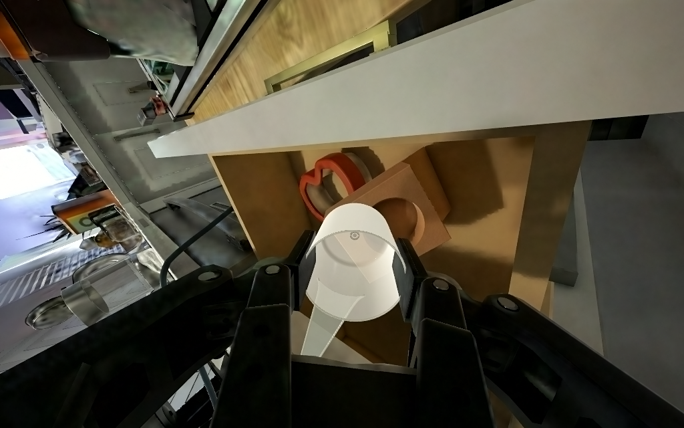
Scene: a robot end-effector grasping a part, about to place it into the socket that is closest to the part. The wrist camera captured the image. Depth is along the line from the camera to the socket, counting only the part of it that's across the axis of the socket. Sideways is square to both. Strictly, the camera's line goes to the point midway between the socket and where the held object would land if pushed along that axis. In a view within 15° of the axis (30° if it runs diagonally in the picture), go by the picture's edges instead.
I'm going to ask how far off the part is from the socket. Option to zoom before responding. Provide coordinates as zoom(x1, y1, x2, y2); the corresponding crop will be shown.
zoom(210, 100, 480, 370)
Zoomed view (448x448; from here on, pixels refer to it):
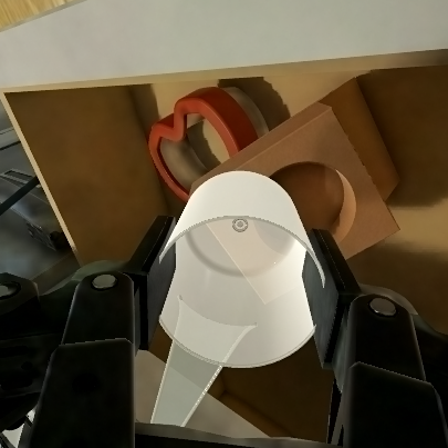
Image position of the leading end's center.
(240, 224)
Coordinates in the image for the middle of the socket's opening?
(304, 211)
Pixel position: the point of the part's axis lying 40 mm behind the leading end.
(238, 279)
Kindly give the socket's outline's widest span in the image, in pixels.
105 px
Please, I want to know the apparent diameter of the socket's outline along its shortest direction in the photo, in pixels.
94 px
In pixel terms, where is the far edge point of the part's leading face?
(257, 270)
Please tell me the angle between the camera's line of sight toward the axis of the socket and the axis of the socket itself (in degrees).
25 deg
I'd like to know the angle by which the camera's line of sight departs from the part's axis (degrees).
24 deg
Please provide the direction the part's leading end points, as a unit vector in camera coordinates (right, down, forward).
[0.07, -0.31, 0.95]
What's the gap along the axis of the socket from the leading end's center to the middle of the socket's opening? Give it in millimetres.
23.9 mm
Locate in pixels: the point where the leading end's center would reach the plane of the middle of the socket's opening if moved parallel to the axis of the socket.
(237, 202)
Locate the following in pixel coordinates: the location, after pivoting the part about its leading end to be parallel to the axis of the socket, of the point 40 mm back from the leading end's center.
(246, 279)
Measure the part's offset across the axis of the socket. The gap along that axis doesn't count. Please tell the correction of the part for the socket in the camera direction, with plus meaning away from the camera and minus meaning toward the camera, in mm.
+14.6 mm
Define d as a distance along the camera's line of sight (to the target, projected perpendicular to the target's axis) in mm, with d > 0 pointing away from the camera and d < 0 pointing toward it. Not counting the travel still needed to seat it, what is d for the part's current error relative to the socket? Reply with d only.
-14.6
